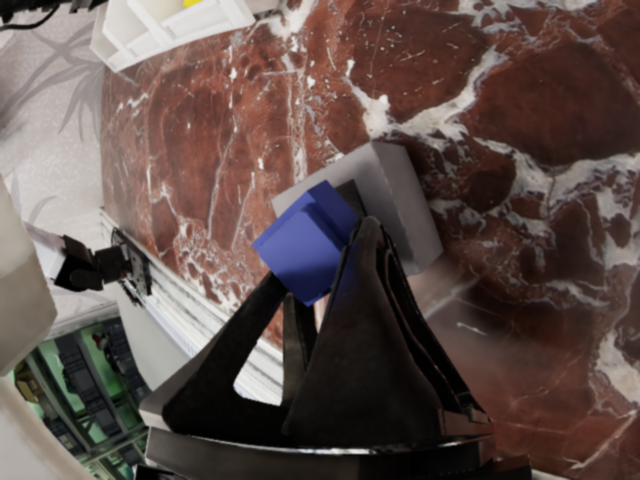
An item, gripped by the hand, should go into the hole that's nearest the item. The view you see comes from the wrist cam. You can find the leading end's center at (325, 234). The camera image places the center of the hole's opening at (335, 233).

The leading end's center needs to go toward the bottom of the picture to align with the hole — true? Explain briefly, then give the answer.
Leading end at (325, 234), hole at (335, 233)
Gap along the axis ≈ 10.7 mm
Pushed straight in, it lands at (339, 229)
Its miss has a component of 2.5 px toward the top of the picture
Scale that way ≈ 2.32 px/mm
Offset = 2.5 / 2.32 = 1.1 mm
=> yes
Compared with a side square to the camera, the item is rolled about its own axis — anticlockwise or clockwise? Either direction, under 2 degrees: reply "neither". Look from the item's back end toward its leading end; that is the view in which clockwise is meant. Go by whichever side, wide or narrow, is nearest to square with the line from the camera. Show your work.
Across its leading end, its midline runs from (298, 204) to (350, 264)
Square to the camera, that would run from (295, 207) to (354, 261)
So it's rolled about 8° clockwise
=> clockwise
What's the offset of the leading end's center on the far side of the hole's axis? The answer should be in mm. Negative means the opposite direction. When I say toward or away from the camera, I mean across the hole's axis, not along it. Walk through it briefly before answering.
Leading end at (325, 234), hole at (335, 233)
Gap along the axis ≈ 10.7 mm
Pushed straight in, it lands at (339, 229)
Its miss has a component of 5.2 px nearer to the camera
Scale that way ≈ 1.86 px/mm
Offset = 5.2 / 1.86 = 2.8 mm
=> -2.8
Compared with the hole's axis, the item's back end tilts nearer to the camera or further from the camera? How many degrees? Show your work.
Leading end at (325, 234)
20 mm back along its center line: (306, 255)
If it were straight, that would be at (290, 246)
The difference has a component of 9.3 px nearer to the camera
At about 2.04 px/mm, that's 9.3 / 2.04 = 4.6 mm
Its back end leans asin(4.6 / 20) = 13° that way, so its leading end points further from the camera
=> nearer, 13 degrees
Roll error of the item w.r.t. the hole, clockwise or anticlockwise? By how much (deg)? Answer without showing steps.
anticlockwise, 15 degrees
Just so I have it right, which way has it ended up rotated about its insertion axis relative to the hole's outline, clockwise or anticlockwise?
Anticlockwise
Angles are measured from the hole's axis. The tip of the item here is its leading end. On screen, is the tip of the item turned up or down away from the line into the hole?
up
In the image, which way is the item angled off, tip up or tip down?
Tip up
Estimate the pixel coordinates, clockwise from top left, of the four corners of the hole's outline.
(297, 210), (352, 183), (380, 260), (321, 276)
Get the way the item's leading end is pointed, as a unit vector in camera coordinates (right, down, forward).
[0.34, -0.37, 0.86]
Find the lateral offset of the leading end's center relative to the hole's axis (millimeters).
3.0 mm
